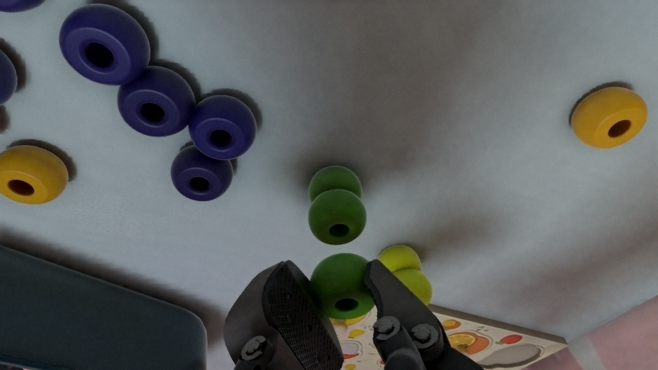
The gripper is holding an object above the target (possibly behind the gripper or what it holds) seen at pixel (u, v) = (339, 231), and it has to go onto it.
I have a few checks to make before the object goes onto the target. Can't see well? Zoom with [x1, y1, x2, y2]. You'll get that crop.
[280, 190, 440, 350]
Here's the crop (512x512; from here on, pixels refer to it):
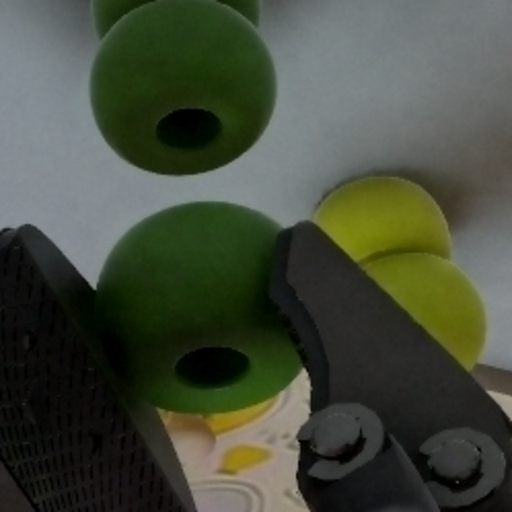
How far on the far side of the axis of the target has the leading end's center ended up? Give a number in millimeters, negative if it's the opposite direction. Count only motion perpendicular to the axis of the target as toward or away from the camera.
-2.0
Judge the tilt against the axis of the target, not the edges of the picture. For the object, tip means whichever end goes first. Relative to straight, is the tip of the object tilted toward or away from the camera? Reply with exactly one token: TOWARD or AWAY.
AWAY
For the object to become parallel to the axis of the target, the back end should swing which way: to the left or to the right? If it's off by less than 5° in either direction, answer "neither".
neither
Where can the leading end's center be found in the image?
(201, 251)
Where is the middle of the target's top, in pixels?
(189, 131)
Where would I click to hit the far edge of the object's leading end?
(207, 302)
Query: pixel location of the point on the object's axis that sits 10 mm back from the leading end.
(206, 311)
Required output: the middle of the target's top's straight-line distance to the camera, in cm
19.2 cm
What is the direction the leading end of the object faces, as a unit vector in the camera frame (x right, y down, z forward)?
[-0.05, -0.66, 0.75]
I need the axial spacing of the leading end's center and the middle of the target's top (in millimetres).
23.9 mm
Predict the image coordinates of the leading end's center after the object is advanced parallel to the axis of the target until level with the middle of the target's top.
(184, 123)
